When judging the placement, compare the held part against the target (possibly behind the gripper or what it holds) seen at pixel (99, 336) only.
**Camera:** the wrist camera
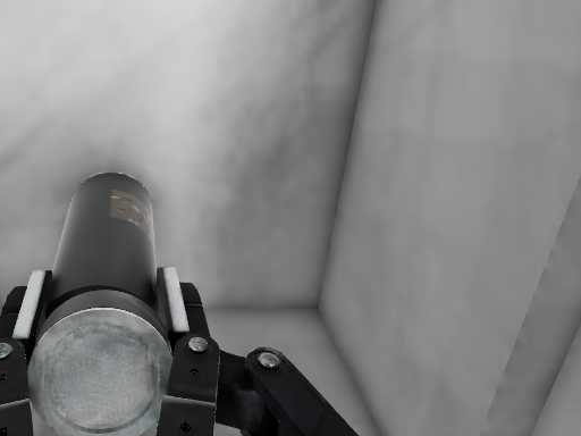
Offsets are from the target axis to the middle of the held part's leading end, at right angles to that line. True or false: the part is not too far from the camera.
True
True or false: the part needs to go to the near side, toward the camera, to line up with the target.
False
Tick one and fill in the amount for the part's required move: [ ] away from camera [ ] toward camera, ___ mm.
Away from camera, 4.8 mm
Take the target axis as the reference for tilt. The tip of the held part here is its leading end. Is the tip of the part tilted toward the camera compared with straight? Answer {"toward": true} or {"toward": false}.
{"toward": false}
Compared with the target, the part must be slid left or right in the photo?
Left
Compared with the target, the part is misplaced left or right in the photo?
Right
